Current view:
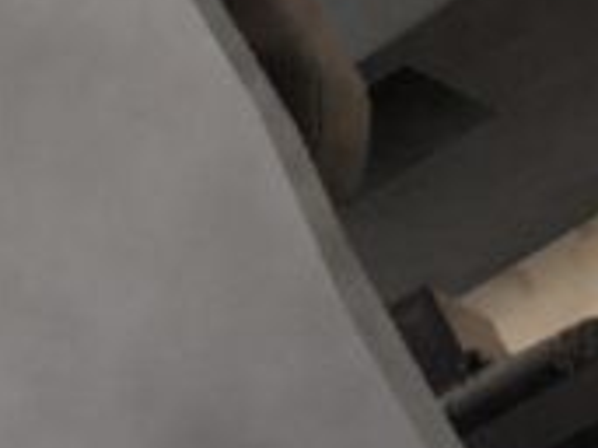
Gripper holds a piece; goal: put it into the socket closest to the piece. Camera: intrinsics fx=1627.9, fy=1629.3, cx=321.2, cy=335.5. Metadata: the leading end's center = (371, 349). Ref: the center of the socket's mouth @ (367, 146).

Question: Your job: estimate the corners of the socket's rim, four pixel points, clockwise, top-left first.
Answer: (224, 184), (404, 63), (498, 112), (335, 216)

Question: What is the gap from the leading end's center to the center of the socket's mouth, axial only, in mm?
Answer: 22.7

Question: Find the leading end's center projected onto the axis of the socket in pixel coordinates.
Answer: (444, 309)

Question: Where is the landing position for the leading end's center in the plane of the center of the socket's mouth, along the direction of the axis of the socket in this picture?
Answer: (297, 188)

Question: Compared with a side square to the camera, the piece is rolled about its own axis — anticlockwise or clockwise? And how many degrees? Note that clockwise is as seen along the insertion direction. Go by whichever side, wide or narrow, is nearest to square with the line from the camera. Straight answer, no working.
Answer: 14° anticlockwise

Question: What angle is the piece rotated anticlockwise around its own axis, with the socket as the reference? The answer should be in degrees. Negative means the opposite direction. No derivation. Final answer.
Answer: -8

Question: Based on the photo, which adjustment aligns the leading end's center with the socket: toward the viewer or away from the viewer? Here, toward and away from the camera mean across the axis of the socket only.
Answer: Toward

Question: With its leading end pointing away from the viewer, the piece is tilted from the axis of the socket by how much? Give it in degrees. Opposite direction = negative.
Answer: 0
